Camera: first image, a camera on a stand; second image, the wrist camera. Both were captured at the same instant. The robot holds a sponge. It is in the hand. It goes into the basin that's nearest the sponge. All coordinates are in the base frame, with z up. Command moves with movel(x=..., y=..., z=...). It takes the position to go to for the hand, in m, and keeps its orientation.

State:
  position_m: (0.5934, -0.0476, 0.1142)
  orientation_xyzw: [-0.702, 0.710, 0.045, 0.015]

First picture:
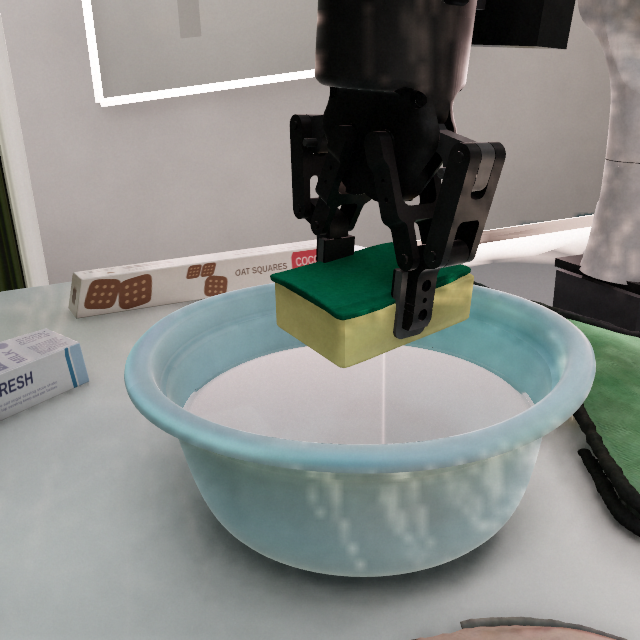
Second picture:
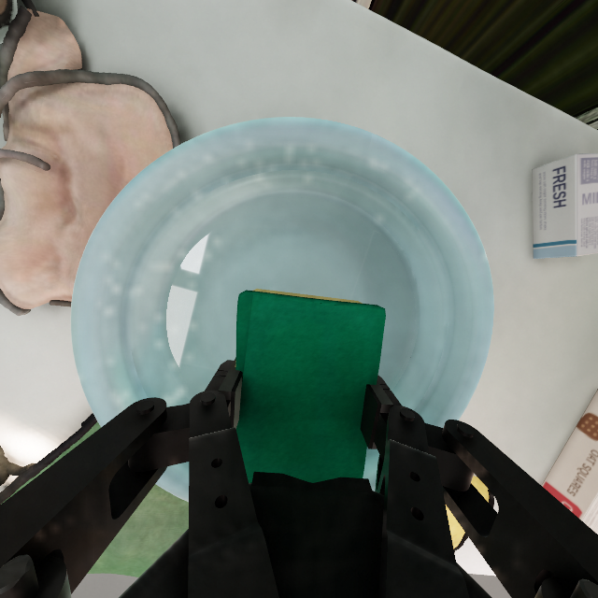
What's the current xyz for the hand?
(0.5934, -0.0476, 0.1142)

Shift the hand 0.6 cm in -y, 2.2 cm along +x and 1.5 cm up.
movel(x=0.6154, y=-0.0536, z=0.1292)
